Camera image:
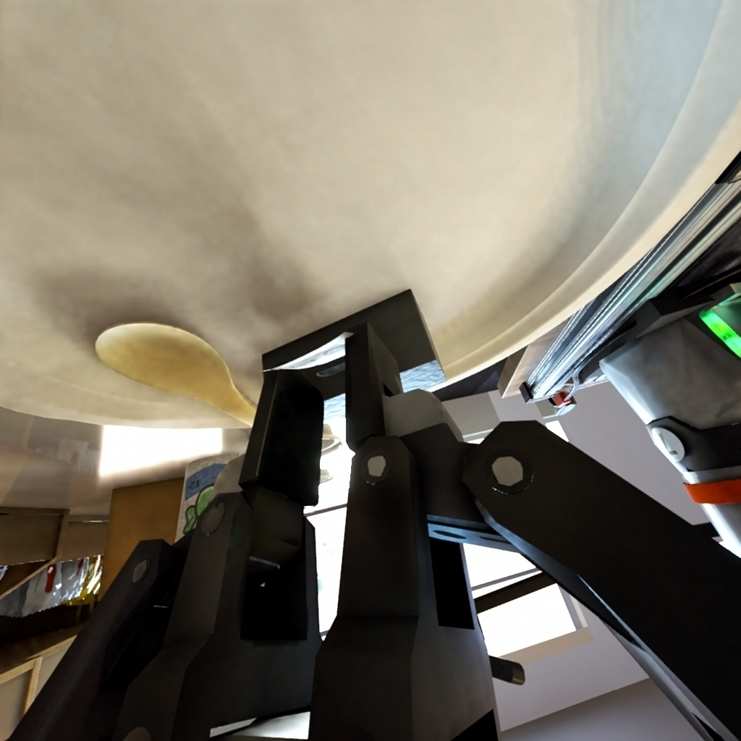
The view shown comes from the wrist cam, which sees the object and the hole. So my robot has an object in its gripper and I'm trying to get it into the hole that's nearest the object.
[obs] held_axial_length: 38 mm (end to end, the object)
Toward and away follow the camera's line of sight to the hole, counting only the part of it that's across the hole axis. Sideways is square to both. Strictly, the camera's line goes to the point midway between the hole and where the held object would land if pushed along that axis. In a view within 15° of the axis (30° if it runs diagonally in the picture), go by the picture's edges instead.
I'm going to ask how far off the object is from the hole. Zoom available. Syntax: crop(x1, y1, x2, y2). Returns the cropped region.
crop(230, 240, 430, 440)
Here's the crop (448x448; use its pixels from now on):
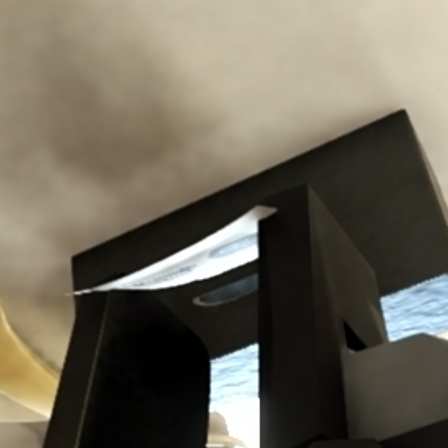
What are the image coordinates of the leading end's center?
(263, 251)
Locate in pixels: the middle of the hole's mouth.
(264, 279)
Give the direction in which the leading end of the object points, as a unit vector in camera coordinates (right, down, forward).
[0.24, -0.08, 0.97]
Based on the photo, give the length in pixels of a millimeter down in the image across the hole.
5.5
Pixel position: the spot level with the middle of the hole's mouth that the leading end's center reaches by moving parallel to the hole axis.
(283, 268)
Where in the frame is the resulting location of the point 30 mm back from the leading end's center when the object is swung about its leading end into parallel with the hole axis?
(162, 166)
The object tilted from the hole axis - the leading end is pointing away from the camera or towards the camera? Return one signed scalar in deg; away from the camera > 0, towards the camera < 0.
21.0
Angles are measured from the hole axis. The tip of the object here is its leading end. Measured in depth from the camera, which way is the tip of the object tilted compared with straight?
Away from the camera
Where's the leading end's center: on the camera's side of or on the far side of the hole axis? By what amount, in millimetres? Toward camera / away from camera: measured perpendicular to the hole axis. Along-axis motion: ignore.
Camera's side, 1.8 mm
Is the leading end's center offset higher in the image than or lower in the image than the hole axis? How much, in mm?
Higher, 3.7 mm
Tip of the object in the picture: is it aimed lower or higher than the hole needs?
higher
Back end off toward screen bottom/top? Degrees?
Toward screen bottom, 13.3°
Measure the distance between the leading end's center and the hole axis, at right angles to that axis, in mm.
4.1 mm
